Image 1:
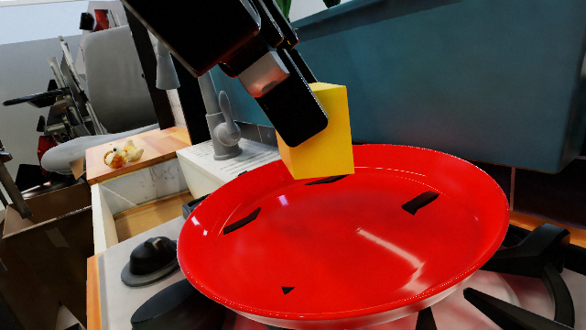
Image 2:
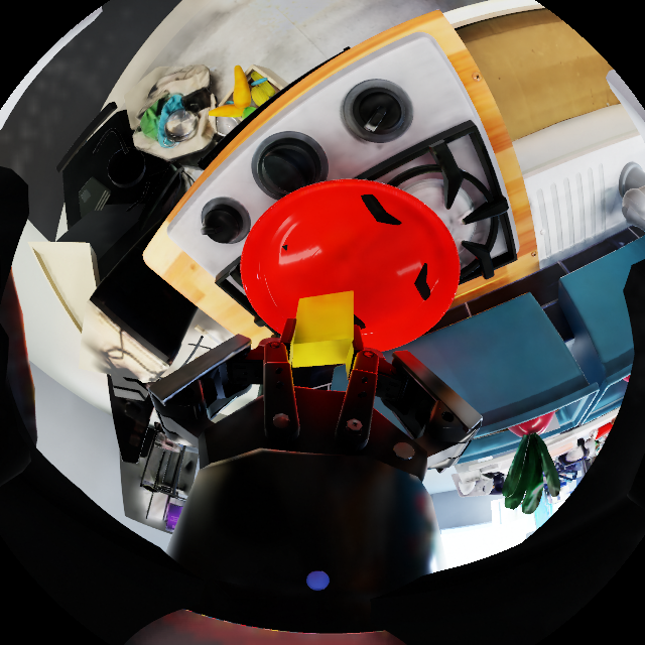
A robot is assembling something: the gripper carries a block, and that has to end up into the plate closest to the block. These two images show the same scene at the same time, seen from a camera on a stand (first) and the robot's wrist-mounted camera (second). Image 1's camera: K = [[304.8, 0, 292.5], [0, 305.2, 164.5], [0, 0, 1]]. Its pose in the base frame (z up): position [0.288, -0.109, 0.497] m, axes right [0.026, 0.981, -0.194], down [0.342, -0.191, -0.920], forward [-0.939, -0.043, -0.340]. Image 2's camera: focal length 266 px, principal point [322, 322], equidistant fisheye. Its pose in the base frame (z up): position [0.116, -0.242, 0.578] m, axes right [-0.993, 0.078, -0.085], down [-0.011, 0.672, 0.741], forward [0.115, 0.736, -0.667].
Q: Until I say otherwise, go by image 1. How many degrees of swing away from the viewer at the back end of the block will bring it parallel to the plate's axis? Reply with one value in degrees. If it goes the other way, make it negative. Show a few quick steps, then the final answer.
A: If it were straight, the block would be seen about 69° from end-on
It's seen about 70° from end-on
Its back end leans 70 - 69 = 1° away from the viewer, so its leading end points toward the viewer
Answer: -1
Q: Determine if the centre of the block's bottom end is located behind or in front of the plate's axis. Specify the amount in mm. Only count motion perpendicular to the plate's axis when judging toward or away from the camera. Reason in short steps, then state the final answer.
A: Image 1: leading end at [313, 164], plate at [327, 194]
Image 2: leading end at [324, 308], plate at [350, 289]
Let g be the gap along the axis, d the offset away from image 1's camera, and s the offset to the right in image 1
s ≈ -5.3 mm
In image 1 it looks 16.6 mm out along the axis: 0.89 g + 0.45 d + 0.01 s = 16.6
In image 2 it looks -18.4 mm across the axis (right is positive): 1.0 d - 0.02 s = -18.4
Solving: g = 28.1 mm, d = -18.5 mm
Answer: In front, 18.5 mm
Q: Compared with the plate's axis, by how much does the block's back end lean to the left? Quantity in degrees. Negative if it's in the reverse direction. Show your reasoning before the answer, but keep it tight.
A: Leading end at [313, 164]
10 mm back along its center line: [310, 147]
If it were straight, that would be at [309, 147]
The difference has a component of 0.7 px to the right
At about 1.93 px/mm, that's 0.7 / 1.93 = 0.4 mm
Its back end leans asin(0.4 / 10) = 2° that way, so its leading end points to the left
Answer: -2
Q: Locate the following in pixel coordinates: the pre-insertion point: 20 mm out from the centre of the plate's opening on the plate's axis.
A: [322, 164]
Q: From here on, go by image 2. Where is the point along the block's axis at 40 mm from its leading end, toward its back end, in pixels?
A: [320, 354]
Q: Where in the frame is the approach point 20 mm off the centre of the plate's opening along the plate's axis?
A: [349, 306]
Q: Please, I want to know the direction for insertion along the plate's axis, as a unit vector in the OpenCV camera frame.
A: [0.09, -0.74, 0.67]
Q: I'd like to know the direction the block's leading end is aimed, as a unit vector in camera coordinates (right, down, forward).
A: [0.07, -0.76, 0.64]
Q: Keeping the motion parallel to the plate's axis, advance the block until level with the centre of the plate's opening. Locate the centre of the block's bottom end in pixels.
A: [327, 283]
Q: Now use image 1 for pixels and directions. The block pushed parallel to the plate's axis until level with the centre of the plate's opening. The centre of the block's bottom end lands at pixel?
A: [321, 210]
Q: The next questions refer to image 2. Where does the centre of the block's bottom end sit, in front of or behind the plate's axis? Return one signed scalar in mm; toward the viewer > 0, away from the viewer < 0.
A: 4.5
